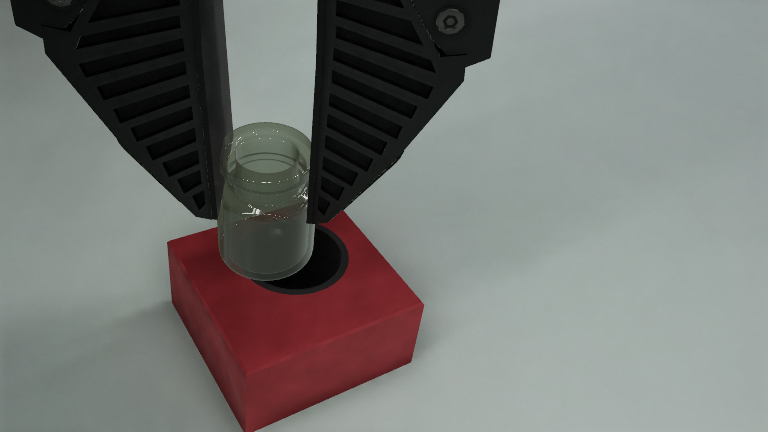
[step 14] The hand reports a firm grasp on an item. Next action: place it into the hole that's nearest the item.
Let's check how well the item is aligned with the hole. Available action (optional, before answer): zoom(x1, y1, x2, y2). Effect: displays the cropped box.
zoom(140, 40, 400, 300)
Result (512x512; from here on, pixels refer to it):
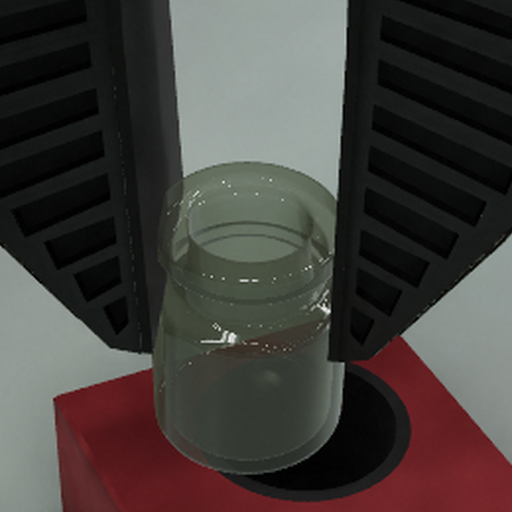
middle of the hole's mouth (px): [303, 423]
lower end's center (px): [249, 406]
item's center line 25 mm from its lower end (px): [249, 245]
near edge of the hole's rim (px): [301, 491]
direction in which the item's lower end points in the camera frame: [-0.11, 0.70, 0.70]
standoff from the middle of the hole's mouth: 4 mm
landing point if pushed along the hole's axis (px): [248, 430]
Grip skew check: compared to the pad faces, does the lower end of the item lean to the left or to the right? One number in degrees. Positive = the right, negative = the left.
-1
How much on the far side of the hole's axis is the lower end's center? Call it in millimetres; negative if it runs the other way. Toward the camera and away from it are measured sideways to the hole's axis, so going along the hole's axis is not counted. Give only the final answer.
-2
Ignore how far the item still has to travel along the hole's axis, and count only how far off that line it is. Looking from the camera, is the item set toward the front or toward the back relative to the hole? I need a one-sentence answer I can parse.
It is set toward the front.
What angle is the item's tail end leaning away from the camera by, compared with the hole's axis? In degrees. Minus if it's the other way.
-5
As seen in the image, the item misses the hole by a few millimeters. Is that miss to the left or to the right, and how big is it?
To the left, 7 mm
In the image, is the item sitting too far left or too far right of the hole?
Left
